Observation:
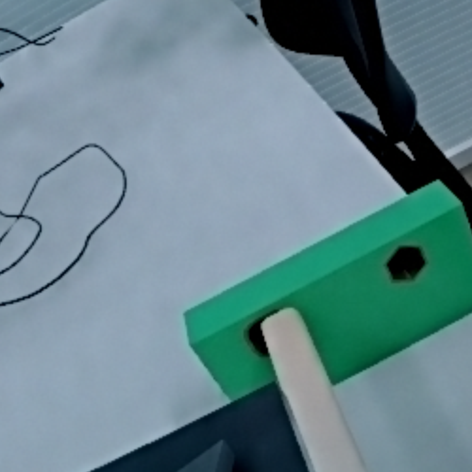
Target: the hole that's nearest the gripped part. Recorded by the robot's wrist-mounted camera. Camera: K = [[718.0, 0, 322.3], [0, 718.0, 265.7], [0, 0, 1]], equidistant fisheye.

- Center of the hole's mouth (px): [273, 333]
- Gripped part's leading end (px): [282, 326]
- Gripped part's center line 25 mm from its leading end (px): [301, 374]
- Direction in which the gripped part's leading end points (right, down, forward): [-0.26, -0.50, 0.83]
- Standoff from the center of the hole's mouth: 0.0018 m
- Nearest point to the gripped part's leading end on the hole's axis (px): [274, 336]
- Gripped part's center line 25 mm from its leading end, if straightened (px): [301, 373]
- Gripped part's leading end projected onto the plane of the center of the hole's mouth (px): [281, 323]
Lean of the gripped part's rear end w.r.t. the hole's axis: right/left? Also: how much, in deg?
0°
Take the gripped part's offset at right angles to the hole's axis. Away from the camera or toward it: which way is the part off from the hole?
toward
